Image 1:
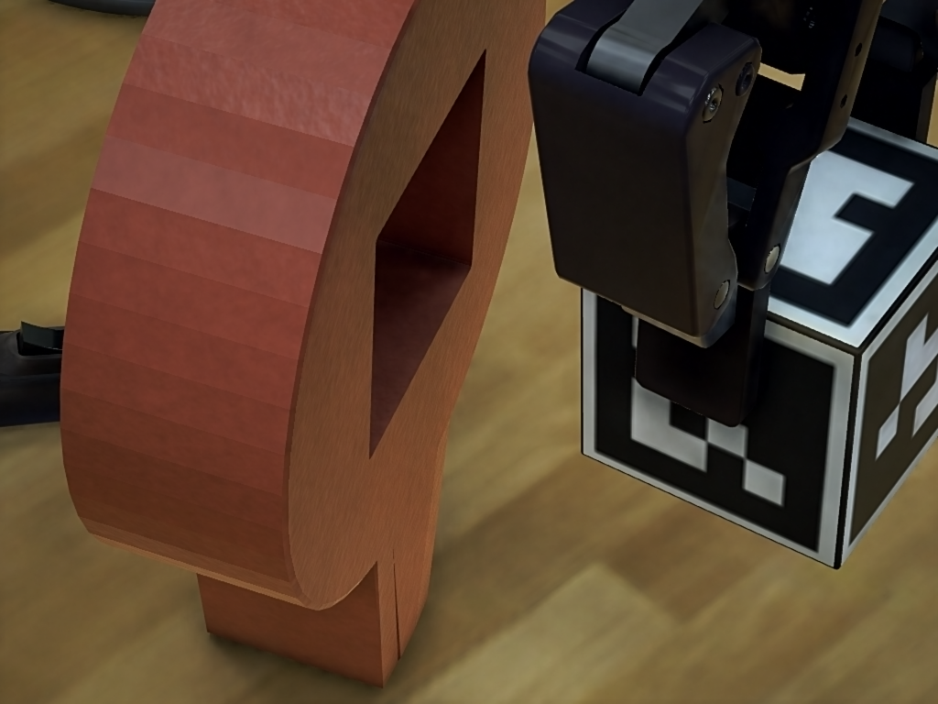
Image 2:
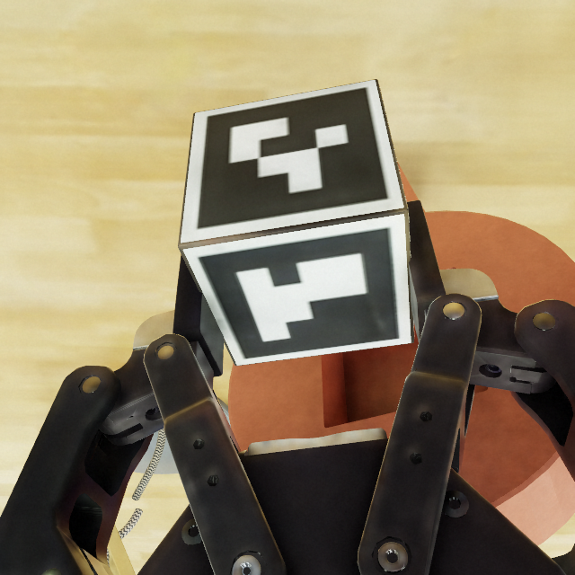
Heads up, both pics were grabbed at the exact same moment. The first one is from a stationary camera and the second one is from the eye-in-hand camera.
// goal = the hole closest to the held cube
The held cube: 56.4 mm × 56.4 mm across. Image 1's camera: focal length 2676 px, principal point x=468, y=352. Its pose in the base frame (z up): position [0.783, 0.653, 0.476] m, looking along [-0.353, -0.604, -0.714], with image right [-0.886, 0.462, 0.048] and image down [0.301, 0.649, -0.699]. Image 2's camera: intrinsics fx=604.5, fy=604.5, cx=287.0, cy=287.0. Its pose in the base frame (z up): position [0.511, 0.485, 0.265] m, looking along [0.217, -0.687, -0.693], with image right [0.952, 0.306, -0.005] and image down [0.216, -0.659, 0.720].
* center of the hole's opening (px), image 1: x=427, y=254
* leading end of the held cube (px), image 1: x=656, y=263
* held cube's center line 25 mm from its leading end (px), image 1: x=770, y=310
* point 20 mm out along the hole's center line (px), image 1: x=525, y=282
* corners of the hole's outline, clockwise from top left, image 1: x=486, y=46, x=471, y=266, x=368, y=461, x=375, y=239
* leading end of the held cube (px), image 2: x=317, y=286
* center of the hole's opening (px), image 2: x=393, y=343
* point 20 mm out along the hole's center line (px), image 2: x=375, y=311
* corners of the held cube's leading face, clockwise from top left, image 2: x=238, y=238, x=389, y=215, x=415, y=344, x=234, y=367
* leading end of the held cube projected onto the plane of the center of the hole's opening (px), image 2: x=359, y=355
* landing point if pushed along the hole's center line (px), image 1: x=451, y=206
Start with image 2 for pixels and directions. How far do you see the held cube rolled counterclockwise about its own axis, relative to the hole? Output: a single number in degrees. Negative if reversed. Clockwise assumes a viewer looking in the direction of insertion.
1
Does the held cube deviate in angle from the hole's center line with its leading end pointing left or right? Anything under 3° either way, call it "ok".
left
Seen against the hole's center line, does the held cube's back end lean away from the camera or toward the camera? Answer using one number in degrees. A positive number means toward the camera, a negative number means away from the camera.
9
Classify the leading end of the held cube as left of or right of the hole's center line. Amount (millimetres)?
left, 13 mm
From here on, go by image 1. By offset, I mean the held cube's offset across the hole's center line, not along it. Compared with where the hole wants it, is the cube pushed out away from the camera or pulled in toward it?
Pushed out
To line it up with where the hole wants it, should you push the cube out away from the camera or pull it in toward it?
Pull in
